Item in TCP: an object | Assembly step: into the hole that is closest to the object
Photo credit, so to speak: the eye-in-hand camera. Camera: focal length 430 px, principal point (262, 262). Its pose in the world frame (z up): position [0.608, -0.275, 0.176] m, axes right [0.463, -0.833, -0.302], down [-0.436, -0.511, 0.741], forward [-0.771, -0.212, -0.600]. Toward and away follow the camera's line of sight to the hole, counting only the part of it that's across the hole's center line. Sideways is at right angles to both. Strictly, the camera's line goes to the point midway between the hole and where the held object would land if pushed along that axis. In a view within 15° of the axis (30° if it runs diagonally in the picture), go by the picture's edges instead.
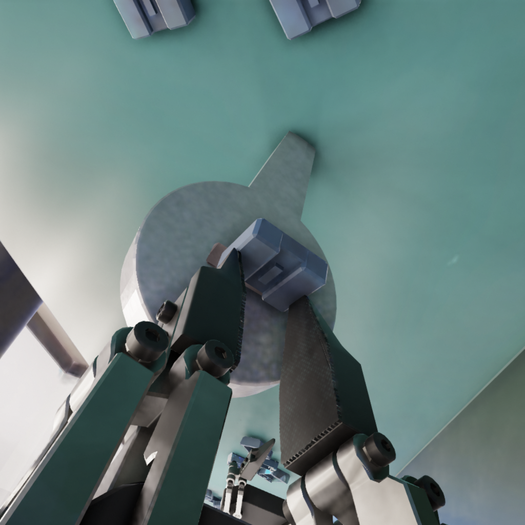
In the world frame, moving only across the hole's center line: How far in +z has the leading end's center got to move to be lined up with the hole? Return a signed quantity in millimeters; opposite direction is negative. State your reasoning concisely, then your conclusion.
Move down in the image ≈ -4.3 mm, along [0.00, -0.94, 0.34]
Move away from the camera ≈ 3.4 mm, along [0.00, -0.34, -0.94]
z: -4.3 × 0.34 + 3.4 × -0.94 = -4.7 mm
Answer: -4.7

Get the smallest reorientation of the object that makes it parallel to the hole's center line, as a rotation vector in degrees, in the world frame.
[0, -7, 5]

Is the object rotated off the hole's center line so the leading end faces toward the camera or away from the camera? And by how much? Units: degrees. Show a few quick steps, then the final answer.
Leading end at (252, 283)
20 mm back along its center line: (286, 255)
If it were straight, that would be at (280, 258)
The difference has a component of 6.9 px away from the camera
At about 2.32 px/mm, that's 6.9 / 2.32 = 3.0 mm
Its back end leans asin(3.0 / 20) = 9° that way, so its leading end points toward the camera
Answer: toward, 9°

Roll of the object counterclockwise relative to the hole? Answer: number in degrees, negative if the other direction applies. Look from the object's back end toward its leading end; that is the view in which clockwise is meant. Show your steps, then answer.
Across its leading end, its midline runs from (218, 261) to (285, 304)
Matched to the hole, that would run from (218, 260) to (284, 305)
So it's rolled about 2° counterclockwise
Answer: +2

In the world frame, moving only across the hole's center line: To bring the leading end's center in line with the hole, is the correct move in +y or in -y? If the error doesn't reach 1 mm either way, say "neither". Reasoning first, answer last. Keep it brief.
Move down in the image ≈ -4.3 mm, along [0.00, -0.94, 0.34]
Move away from the camera ≈ 3.4 mm, along [0.00, -0.34, -0.94]
y: -4.3 × -0.94 + 3.4 × -0.34 = 2.9 mm
Answer: +y

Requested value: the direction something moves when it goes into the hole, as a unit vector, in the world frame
[-1.00, 0.00, 0.00]

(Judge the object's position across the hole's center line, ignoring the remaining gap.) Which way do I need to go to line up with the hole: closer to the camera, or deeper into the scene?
Deeper into the scene.

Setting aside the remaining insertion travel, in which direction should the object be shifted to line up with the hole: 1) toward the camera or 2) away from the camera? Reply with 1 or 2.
2
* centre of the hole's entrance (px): (246, 272)
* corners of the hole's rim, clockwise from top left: (216, 240), (284, 282), (276, 304), (205, 262)
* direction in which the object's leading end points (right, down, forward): [-0.57, 0.48, 0.67]
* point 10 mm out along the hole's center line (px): (258, 260)
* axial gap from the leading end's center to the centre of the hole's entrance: 3.0 mm
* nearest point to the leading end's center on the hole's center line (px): (250, 269)
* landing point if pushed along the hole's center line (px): (248, 286)
